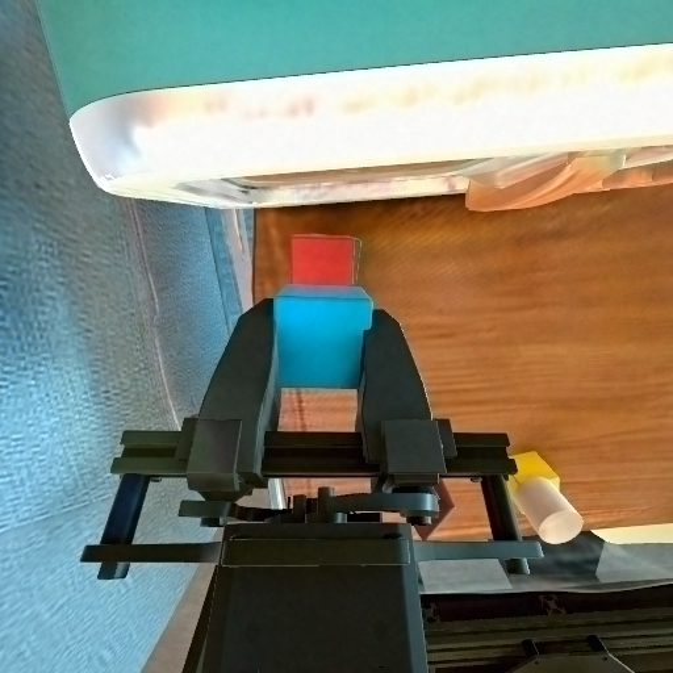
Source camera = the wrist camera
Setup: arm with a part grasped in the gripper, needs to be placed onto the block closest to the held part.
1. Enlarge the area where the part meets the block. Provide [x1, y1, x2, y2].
[180, 160, 420, 400]
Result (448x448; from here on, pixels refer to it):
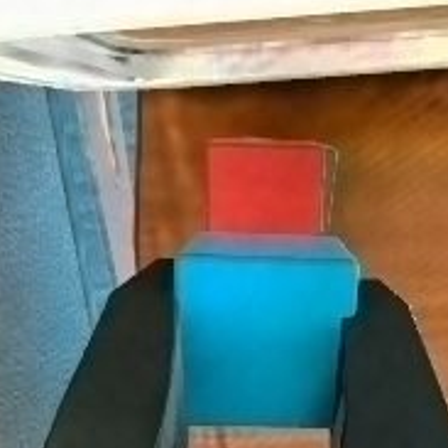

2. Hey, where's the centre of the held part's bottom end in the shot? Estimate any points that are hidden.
[265, 304]

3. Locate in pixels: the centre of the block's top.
[264, 265]

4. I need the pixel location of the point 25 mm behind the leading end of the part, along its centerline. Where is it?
[264, 340]

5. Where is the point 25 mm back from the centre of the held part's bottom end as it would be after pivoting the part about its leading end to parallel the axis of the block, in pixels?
[264, 348]

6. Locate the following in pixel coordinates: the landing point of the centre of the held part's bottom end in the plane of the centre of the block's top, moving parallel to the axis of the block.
[265, 266]

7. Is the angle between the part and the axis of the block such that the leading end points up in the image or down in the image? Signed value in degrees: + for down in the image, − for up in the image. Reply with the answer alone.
3

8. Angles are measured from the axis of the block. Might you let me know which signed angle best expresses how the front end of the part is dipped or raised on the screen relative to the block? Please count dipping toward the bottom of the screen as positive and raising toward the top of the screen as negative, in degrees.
+3°

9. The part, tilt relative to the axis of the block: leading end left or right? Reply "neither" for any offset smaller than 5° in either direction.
neither
